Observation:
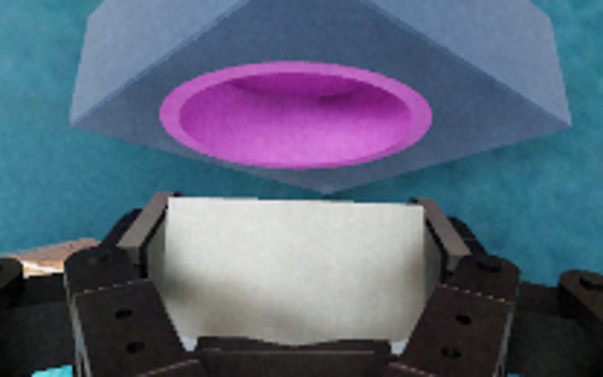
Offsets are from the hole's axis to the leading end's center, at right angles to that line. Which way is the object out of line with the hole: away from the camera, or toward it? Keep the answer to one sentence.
It is out of line toward the camera.
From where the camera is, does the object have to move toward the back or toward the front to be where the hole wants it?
back
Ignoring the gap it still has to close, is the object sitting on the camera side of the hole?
Yes
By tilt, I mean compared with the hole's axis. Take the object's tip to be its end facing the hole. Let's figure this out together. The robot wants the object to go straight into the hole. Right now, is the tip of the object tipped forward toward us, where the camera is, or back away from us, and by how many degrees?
Forward toward us, 14 degrees.
